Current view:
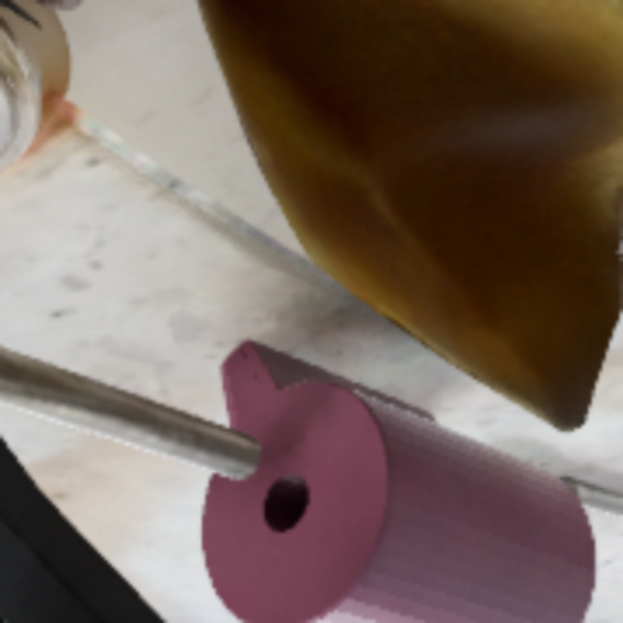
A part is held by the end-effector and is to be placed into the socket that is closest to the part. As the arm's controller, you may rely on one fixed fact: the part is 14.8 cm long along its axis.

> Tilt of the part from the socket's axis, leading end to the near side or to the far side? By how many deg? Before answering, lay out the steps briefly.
If it were straight, the part would be seen about 51° from end-on
It's seen about 40° from end-on
Its rear end leans 51 - 40 = 11° to the near side, so its leading end points to the far side
So: 11° to the far side

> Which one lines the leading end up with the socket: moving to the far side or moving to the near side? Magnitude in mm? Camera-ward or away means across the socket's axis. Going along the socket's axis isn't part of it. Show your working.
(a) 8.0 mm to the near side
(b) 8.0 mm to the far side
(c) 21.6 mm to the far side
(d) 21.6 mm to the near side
Leading end at (247, 458), socket at (285, 502)
Gap along the axis ≈ 3.5 mm
Pushed straight in, it lands at (263, 464)
Its miss has a component of 33.5 px to the far side
Scale that way ≈ 4.18 px/mm
Offset = 33.5 / 4.18 = 8.0 mm
So: a

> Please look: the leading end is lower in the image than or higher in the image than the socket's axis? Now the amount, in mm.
4.8 mm higher
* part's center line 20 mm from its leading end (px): (166, 427)
